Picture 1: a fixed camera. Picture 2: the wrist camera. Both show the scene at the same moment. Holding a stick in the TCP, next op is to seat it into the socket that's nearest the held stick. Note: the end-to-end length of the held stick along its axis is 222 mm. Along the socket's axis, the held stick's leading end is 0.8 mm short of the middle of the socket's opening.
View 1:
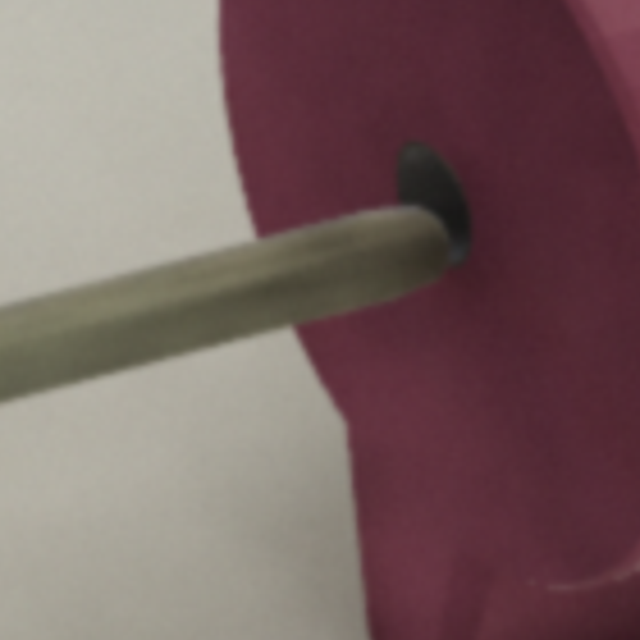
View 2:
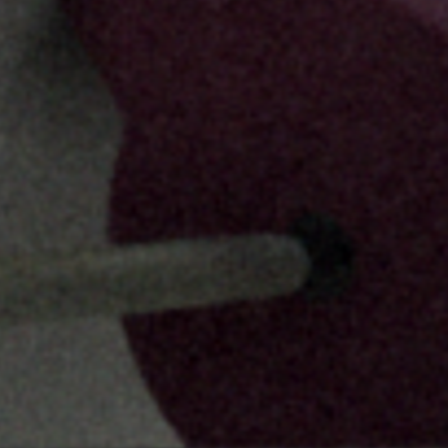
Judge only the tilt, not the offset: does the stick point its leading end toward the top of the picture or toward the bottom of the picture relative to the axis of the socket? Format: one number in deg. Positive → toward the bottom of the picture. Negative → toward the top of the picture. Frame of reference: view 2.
2

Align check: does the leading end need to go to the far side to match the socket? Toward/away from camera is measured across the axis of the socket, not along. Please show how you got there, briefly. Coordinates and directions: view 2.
View 2: leading end at (291, 262), socket at (317, 257)
View 1: leading end at (436, 240), socket at (433, 204)
Let g be the gap along the axis, d the offset away from view 2's camera, and s the offset downward in view 2
s ≈ 0.1 mm
In view 2 it looks 1.9 mm out along the axis: 0.6 g + 0.8 d = 1.9
In view 1 it looks 0.5 mm out along the axis: 0.88 g - 0.11 d - 0.46 s = 0.5
Solving: g = 0.8 mm, d = 1.7 mm
Final answer: No

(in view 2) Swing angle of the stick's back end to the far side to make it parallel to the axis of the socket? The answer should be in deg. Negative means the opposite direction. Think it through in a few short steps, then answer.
If it were straight, the stick would be seen about 37° from end-on
It's seen about 33° from end-on
Its back end leans 37 - 33 = 4° to the near side, so its leading end points to the far side
Final answer: 4
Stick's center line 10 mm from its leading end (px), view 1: (255, 287)
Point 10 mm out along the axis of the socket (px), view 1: (261, 263)
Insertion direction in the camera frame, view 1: [0.92, -0.29, 0.27]
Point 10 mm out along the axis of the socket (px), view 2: (233, 271)
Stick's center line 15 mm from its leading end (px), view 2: (176, 274)
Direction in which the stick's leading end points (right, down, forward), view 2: [0.67, 0.09, 0.74]
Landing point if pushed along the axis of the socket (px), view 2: (298, 261)
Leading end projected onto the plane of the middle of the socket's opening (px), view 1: (450, 235)
